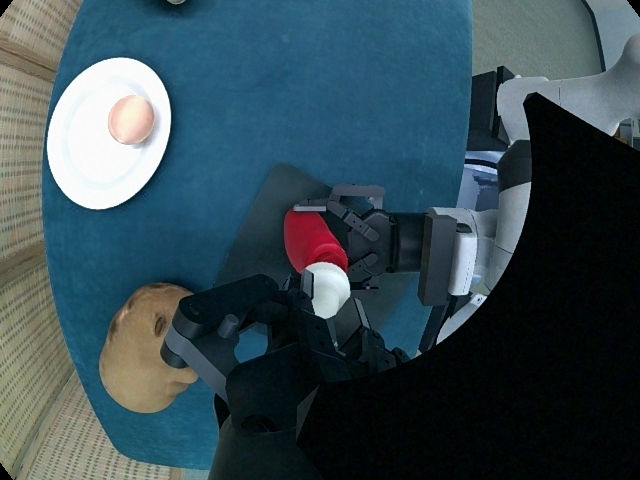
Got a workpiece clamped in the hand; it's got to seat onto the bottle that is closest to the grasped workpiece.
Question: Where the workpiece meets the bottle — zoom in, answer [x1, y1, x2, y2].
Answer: [250, 220, 400, 370]
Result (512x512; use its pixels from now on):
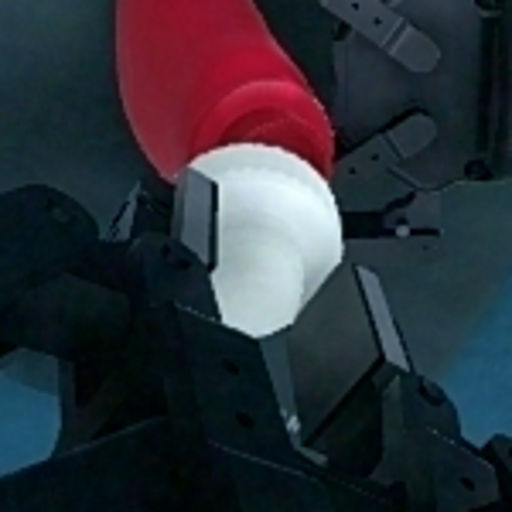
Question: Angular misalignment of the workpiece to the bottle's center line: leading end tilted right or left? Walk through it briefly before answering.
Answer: Leading end at (247, 227)
30 mm back along its center line: (251, 300)
If it were straight, that would be at (293, 294)
The difference has a component of 40.7 px left
At about 5.26 px/mm, that's 40.7 / 5.26 = 7.7 mm
Its back end leans asin(7.7 / 30) = 15° that way, so its leading end points right
=> right
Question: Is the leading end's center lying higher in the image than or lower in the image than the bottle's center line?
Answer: higher
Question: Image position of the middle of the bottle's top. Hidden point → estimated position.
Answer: (278, 175)
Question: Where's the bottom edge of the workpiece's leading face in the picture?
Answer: (247, 305)
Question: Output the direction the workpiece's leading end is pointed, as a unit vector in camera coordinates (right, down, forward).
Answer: [-0.01, -0.28, 0.96]
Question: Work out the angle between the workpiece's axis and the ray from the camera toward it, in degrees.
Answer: 26
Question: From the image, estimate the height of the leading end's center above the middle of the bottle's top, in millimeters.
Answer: 41.0
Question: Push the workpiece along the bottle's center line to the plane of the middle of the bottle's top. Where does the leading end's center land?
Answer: (202, 160)
